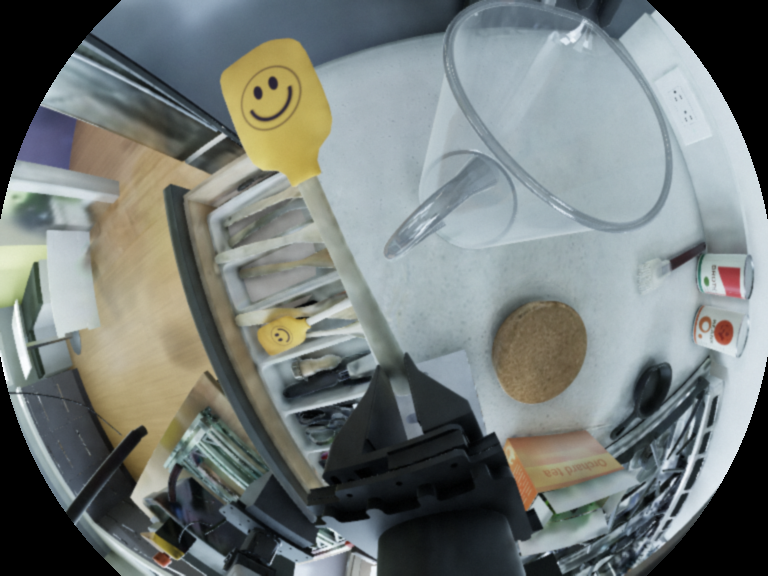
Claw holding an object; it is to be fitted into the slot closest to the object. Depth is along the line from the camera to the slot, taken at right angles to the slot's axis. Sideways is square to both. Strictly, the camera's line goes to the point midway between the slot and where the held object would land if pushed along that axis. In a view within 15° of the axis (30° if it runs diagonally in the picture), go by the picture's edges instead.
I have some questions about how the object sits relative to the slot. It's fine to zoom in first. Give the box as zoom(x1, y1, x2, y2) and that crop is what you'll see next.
zoom(340, 340, 470, 470)
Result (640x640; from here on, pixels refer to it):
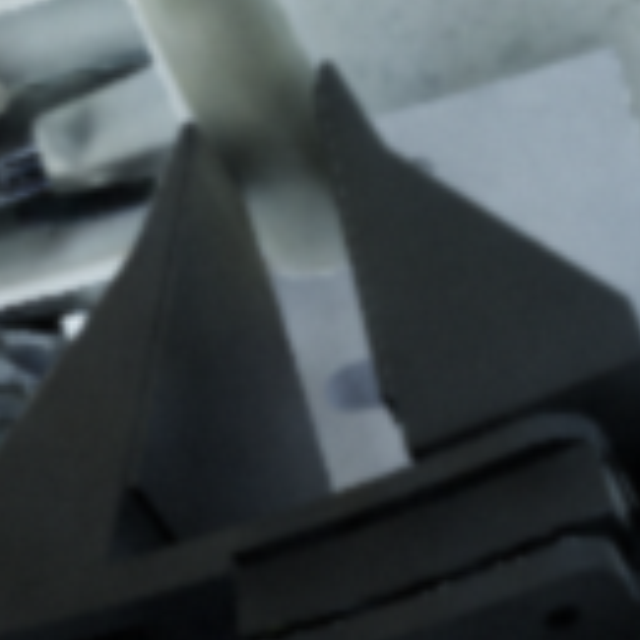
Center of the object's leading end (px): (339, 260)
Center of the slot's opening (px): (390, 378)
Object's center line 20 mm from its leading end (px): (289, 163)
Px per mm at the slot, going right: 6.3
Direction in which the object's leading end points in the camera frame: [0.38, 0.86, 0.34]
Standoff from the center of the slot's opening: 33.5 mm
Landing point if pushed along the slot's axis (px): (409, 375)
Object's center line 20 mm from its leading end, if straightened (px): (288, 176)
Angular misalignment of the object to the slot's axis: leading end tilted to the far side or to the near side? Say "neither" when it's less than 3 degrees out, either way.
Near side
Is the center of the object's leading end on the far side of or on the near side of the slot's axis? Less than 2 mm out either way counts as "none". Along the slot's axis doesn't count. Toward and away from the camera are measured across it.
none
